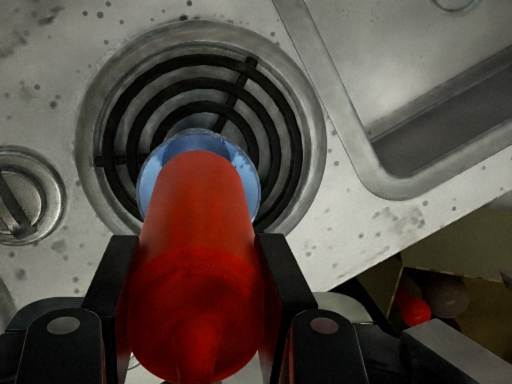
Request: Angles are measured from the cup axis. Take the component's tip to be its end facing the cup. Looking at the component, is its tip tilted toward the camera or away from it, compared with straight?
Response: toward
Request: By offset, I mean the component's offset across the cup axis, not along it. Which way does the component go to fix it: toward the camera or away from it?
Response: Away from the camera, 2.1 mm.
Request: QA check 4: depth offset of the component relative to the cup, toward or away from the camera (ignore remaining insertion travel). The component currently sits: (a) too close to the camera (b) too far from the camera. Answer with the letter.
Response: a
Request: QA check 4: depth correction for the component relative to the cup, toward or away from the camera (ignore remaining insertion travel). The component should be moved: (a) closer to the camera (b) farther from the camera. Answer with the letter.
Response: b
